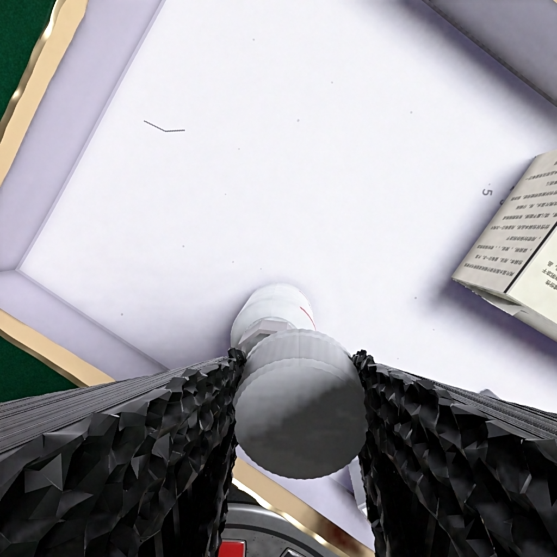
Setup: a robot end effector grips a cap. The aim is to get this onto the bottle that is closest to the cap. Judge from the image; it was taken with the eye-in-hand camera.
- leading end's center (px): x=299, y=381
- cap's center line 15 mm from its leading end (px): x=299, y=424
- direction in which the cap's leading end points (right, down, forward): [0.07, -0.24, 0.97]
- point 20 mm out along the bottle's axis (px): x=263, y=393
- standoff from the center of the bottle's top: 25.3 mm
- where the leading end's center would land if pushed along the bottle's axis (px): x=298, y=344
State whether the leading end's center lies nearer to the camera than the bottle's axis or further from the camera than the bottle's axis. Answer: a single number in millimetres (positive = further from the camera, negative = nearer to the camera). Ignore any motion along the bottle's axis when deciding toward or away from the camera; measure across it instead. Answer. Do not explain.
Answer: -7.6
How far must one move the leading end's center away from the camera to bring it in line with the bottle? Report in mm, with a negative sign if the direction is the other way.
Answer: +7.6
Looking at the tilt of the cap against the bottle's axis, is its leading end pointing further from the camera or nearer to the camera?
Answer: nearer
